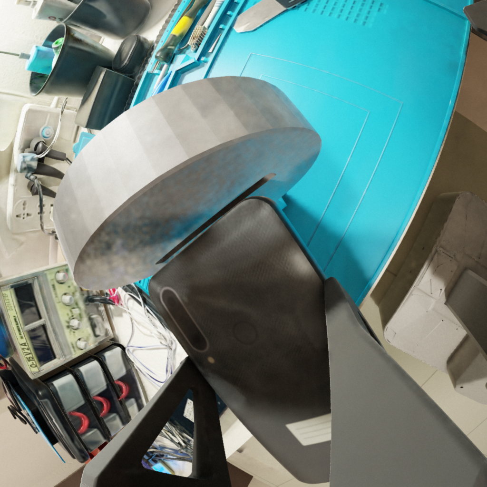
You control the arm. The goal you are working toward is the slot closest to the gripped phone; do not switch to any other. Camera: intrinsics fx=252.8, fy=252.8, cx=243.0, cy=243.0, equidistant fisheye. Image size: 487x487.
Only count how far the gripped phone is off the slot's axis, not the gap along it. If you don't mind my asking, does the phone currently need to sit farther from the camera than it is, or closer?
farther

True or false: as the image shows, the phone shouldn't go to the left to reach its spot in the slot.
True

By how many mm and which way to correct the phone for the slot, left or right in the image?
9.2 mm right

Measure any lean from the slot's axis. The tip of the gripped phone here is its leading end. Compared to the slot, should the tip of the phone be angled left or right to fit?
Right.

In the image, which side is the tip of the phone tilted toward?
Left

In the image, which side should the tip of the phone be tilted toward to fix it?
Right
